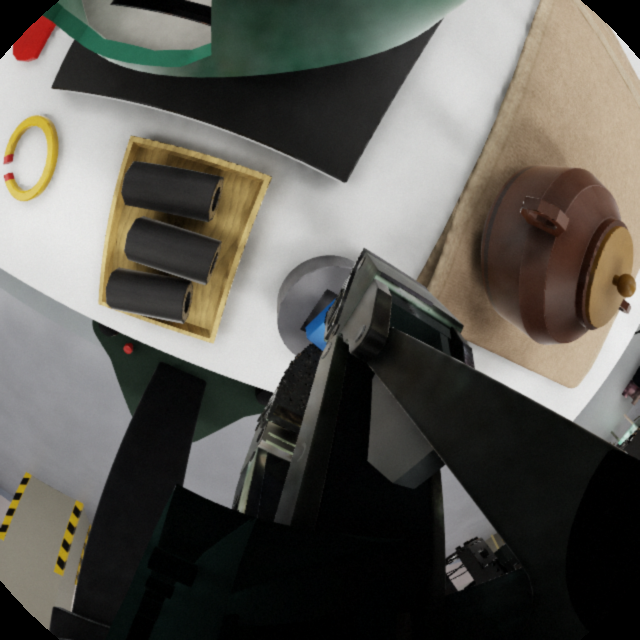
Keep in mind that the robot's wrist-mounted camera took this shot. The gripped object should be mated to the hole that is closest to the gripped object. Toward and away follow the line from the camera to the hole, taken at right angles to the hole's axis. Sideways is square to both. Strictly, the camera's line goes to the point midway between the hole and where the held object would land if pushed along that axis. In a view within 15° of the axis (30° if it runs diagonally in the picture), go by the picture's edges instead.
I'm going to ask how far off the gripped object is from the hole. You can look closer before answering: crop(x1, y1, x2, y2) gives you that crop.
crop(280, 270, 400, 390)
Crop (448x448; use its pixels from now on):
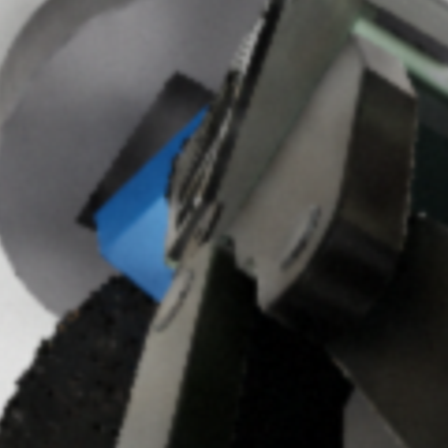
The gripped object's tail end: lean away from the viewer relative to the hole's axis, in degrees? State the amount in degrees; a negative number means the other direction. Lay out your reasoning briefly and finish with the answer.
If it were straight, the gripped object would be seen about 31° from end-on
It's seen about 28° from end-on
Its tail end leans 31 - 28 = 3° toward the viewer, so its leading end points away from the viewer
So: -3
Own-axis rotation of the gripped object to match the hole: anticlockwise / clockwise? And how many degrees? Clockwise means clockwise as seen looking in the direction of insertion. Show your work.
Across its leading end, its midline runs from (153, 263) to (273, 151)
Matched to the hole, that would run from (167, 271) to (260, 141)
So it's rolled about 12° clockwise
So: 12 deg anticlockwise
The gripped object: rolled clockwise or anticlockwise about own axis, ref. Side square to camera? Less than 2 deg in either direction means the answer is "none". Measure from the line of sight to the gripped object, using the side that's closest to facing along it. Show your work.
Across its leading end, its midline runs from (153, 263) to (273, 151)
Square to the camera, that would run from (133, 235) to (291, 180)
So it's rolled about 27° anticlockwise
So: anticlockwise
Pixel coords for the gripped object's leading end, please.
(212, 208)
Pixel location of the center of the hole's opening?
(201, 188)
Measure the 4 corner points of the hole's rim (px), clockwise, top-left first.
(175, 70), (326, 155), (223, 292), (74, 221)
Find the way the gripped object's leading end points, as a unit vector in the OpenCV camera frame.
[-0.10, -0.43, 0.90]
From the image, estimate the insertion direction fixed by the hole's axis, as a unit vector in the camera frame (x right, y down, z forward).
[-0.14, -0.47, 0.87]
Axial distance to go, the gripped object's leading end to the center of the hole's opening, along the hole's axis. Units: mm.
3.8 mm
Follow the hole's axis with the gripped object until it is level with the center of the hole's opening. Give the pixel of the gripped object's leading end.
(207, 195)
